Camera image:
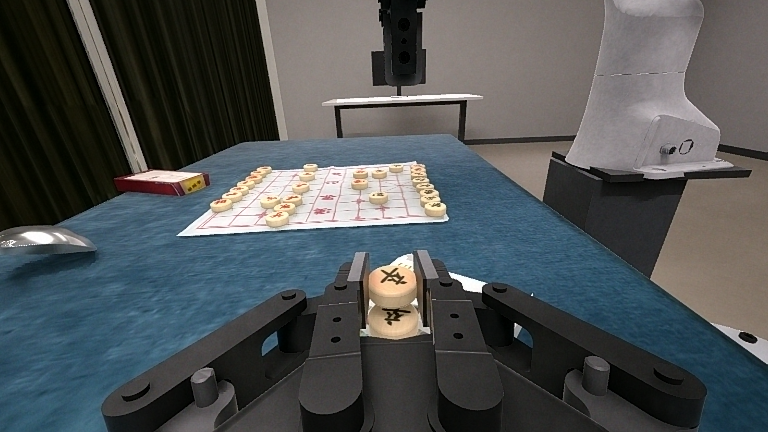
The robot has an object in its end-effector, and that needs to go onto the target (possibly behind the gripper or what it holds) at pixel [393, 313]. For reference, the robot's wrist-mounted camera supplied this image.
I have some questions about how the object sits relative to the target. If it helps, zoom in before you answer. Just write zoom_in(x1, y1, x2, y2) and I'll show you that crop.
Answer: zoom_in(320, 260, 430, 370)
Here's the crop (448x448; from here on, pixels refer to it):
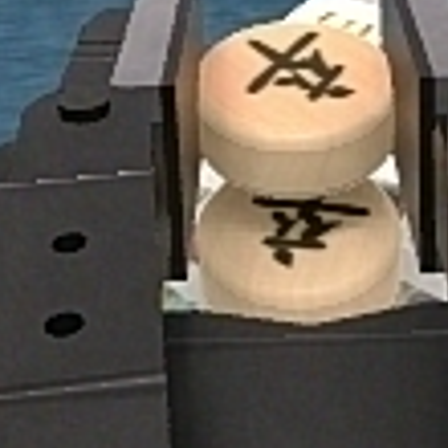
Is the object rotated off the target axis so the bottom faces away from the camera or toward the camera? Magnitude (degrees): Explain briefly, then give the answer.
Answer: Bottom at (296, 136)
10 mm back along its center line: (294, 70)
If it were straight, that would be at (294, 70)
The difference has a component of 0.1 px away from the camera
At about 4.8 px/mm, that's 0.1 / 4.8 = 0.0 mm
Its top leans asin(0.0 / 10) = 0° that way
=> 0°
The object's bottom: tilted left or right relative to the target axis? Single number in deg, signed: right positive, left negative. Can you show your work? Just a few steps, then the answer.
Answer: Bottom at (296, 136)
10 mm back along its center line: (294, 70)
If it were straight, that would be at (294, 70)
The difference has a component of 0.0 px right
At about 8.13 px/mm, that's 0.0 / 8.13 = 0.0 mm
Its top leans asin(0.0 / 10) = 0° that way
=> 0
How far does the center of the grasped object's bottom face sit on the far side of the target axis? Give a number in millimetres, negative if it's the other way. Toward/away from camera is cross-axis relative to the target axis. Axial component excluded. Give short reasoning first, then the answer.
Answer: Bottom at (296, 136), target at (298, 217)
Gap along the axis ≈ 7.7 mm
Pushed straight on, it lands at (297, 185)
Its miss has a component of 32.7 px away from the camera
Scale that way ≈ 5.44 px/mm
Offset = 32.7 / 5.44 = 6.0 mm
=> +6.0
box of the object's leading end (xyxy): [196, 77, 397, 205]
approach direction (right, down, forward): [0.04, 0.91, 0.40]
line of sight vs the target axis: 48°
